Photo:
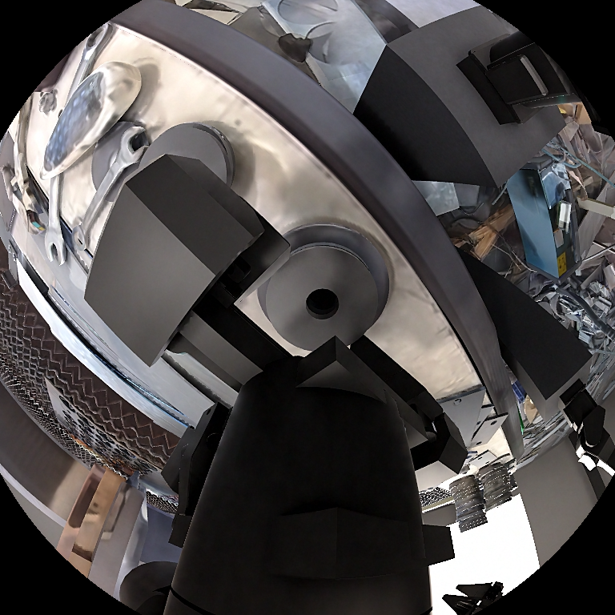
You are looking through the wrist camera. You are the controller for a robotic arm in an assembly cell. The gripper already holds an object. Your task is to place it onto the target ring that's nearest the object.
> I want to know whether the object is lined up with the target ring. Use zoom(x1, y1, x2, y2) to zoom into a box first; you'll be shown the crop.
zoom(250, 210, 420, 380)
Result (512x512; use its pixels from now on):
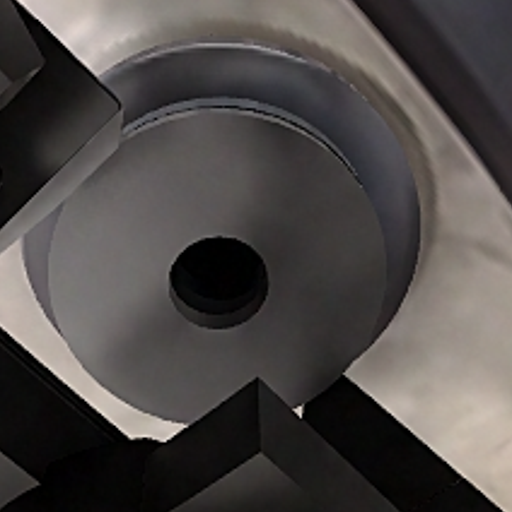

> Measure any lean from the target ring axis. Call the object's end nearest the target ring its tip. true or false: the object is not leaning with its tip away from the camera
false

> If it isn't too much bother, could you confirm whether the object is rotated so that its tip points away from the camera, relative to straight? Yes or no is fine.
Yes

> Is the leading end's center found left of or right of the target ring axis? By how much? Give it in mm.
1 mm left

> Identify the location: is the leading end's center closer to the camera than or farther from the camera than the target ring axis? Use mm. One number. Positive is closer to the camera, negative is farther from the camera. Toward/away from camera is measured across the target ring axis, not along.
0
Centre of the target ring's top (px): (219, 259)
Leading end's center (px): (217, 271)
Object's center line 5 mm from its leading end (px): (218, 279)
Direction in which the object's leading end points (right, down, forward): [0.02, -0.40, 0.92]
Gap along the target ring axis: 7 mm
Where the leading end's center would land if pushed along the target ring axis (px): (217, 258)
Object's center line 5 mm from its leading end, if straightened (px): (217, 281)
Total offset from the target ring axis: 1 mm
